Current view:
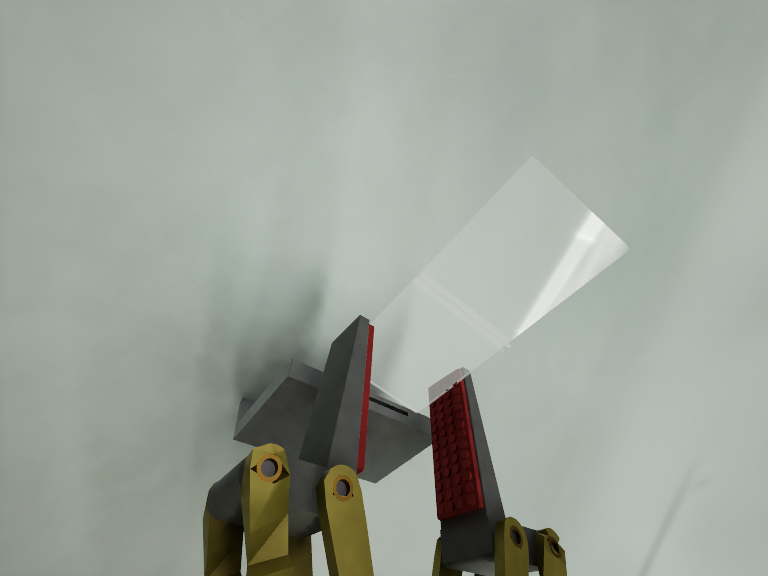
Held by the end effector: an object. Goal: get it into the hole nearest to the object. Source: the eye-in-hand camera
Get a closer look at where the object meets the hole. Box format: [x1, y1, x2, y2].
[250, 80, 690, 520]
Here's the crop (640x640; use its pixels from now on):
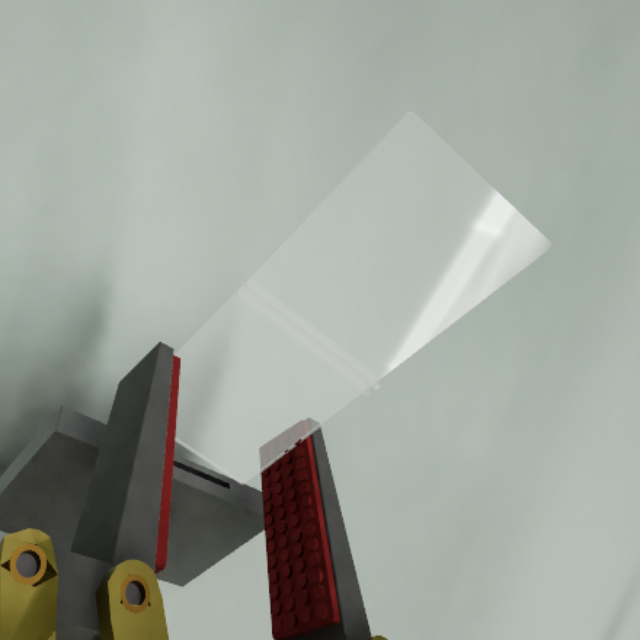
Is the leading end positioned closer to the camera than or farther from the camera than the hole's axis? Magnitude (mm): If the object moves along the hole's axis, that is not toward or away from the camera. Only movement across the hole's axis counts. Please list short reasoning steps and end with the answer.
Leading end at (186, 446), hole at (171, 462)
Gap along the axis ≈ 7.4 mm
Pushed straight in, it lands at (173, 458)
Its miss has a component of 3.2 px farther from the camera
Scale that way ≈ 2.06 px/mm
Offset = 3.2 / 2.06 = 1.6 mm
So: 1.6 mm farther
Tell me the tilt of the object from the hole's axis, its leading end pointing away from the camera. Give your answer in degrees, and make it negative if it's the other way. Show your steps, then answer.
If it were straight, the object would be seen about 52° from end-on
It's seen about 52° from end-on
Its rear end leans 52 - 52 = 0°
So: 0
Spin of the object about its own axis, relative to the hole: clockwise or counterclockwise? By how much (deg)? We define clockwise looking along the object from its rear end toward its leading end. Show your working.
Across its leading end, its midline runs from (125, 406) to (243, 484)
Matched to the hole, that would run from (123, 418) to (243, 471)
So it's rolled about 12° clockwise
So: 12 deg clockwise
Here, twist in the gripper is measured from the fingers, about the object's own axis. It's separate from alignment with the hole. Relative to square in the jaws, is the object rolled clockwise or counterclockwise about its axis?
clockwise
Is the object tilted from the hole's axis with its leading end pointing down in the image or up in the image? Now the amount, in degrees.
0 deg
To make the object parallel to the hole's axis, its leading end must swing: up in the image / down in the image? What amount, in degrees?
0 deg
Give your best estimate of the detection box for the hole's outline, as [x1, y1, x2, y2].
[106, 431, 230, 489]
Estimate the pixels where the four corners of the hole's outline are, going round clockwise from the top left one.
(107, 431), (229, 483), (230, 489), (106, 437)
